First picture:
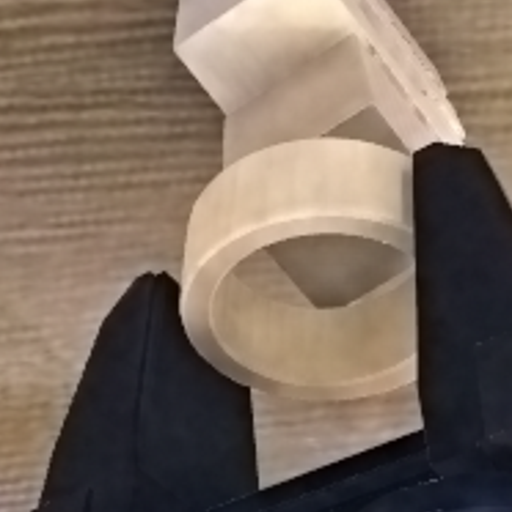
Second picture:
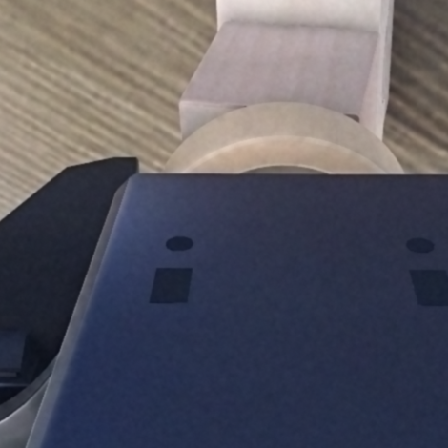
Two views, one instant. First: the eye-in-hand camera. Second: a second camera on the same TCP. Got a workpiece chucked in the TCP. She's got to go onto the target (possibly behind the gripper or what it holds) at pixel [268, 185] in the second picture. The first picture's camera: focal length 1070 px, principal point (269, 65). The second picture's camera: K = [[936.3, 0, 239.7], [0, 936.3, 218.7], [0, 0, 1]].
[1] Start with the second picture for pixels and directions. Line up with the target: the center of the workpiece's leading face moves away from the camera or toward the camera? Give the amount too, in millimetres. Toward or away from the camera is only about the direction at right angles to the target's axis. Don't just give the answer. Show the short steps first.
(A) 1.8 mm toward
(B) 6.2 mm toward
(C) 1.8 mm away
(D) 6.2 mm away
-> The second picture: leading end at (281, 227), target at (268, 185)
The first picture: leading end at (323, 239), target at (347, 216)
Let g be the gap along the axis, d the offset away from the second picture's camera, and s the offset to the right in the second picture
s ≈ 4.0 mm
In the second picture it looks 5.5 mm out along the axis: 0.58 g + 0.81 d - 0.02 s = 5.5
In the first picture it looks 2.7 mm out along the axis: 0.51 g - 0.85 d + 0.14 s = 2.7
Solving: g = 7.1 mm, d = 1.8 mm
So: A
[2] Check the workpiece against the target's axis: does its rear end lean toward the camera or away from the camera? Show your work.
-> If it were straight, the workpiece would be seen about 38° from end-on
It's seen about 25° from end-on
Its rear end leans 38 - 25 = 13° toward the camera, so its leading end points away from the camera
So: toward
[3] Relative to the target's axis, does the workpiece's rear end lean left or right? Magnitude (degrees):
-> right, 8 degrees
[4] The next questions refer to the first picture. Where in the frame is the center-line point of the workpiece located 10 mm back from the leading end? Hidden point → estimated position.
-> (325, 290)
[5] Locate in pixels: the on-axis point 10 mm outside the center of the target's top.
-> (354, 250)
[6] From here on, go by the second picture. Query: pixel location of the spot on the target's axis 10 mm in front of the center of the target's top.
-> (256, 221)
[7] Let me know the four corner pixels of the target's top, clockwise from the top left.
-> (175, 98), (363, 114), (355, 266), (187, 247)
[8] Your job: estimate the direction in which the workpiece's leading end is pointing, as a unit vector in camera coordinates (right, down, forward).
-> [0.03, -0.42, 0.91]
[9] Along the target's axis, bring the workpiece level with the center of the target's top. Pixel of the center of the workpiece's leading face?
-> (289, 202)
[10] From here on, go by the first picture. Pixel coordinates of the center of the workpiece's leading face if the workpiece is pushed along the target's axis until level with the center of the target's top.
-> (320, 215)
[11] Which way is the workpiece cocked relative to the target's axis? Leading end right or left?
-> right
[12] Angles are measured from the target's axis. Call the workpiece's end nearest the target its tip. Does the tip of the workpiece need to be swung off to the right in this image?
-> No.
